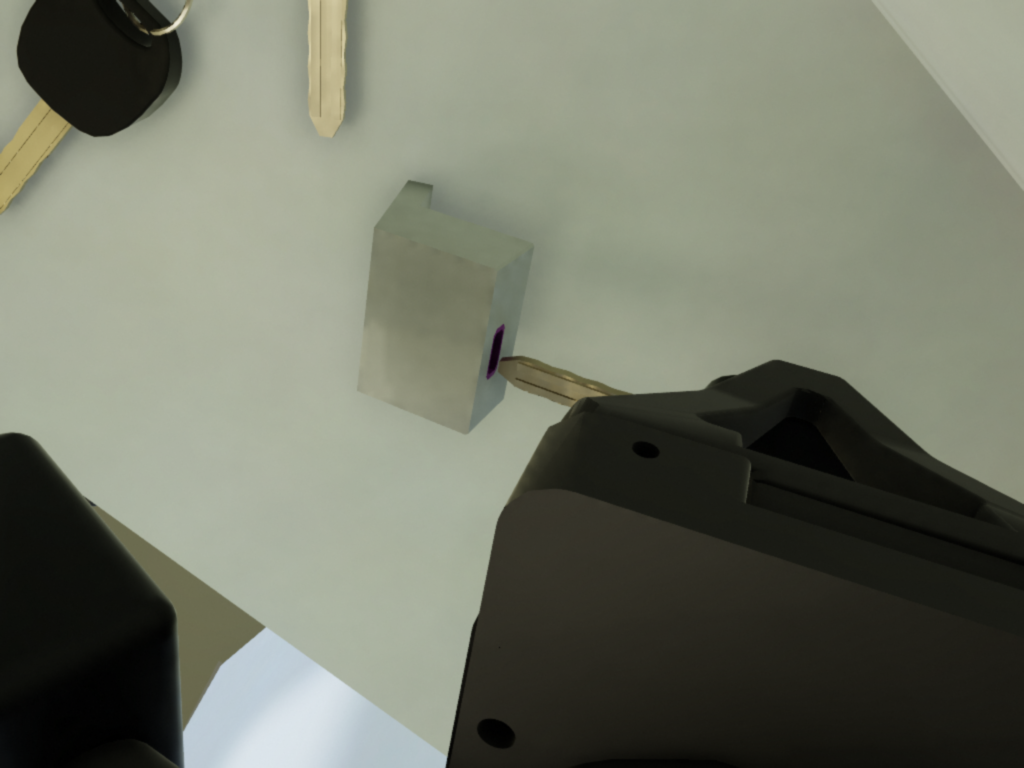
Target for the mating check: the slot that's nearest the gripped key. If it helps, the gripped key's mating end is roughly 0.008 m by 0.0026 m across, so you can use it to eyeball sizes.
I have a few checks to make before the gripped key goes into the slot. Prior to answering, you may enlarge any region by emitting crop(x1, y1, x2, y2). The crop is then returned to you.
crop(430, 280, 600, 450)
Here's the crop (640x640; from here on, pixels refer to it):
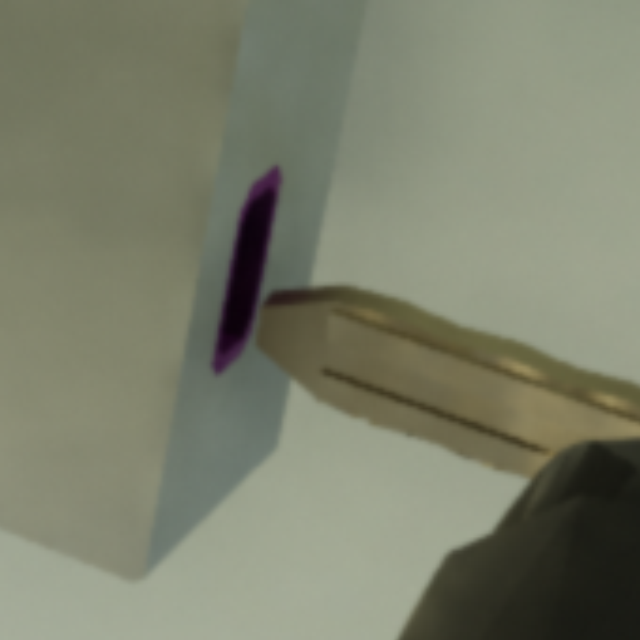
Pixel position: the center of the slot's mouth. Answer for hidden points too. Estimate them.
(246, 271)
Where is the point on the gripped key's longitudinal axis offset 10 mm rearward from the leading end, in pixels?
(430, 379)
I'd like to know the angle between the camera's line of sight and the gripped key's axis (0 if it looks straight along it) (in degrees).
77
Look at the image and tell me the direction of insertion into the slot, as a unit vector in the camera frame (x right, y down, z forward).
[-0.90, -0.34, 0.28]
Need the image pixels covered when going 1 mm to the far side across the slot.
5.6
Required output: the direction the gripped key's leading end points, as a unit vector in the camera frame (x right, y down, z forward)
[-0.92, -0.34, 0.21]
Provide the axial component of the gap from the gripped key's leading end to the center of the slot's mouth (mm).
1.2
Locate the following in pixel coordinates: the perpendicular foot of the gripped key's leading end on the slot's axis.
(266, 278)
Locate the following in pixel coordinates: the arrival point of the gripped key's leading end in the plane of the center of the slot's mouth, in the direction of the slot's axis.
(243, 311)
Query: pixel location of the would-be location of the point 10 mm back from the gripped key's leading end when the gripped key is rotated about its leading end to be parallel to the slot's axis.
(427, 380)
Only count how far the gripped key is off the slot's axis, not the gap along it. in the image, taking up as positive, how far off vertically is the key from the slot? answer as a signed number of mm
-2.1 mm
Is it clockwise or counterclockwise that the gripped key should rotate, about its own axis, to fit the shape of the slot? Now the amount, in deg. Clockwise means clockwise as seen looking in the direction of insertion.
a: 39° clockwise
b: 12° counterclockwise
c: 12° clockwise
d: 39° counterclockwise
c
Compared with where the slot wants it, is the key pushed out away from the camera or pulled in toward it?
Pushed out
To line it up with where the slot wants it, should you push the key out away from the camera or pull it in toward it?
Pull in
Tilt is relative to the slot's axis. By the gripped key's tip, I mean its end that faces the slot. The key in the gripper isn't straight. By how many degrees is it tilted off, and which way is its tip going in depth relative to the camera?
4°, tip toward the camera
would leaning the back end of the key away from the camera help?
no
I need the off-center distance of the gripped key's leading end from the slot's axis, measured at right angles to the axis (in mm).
2.9
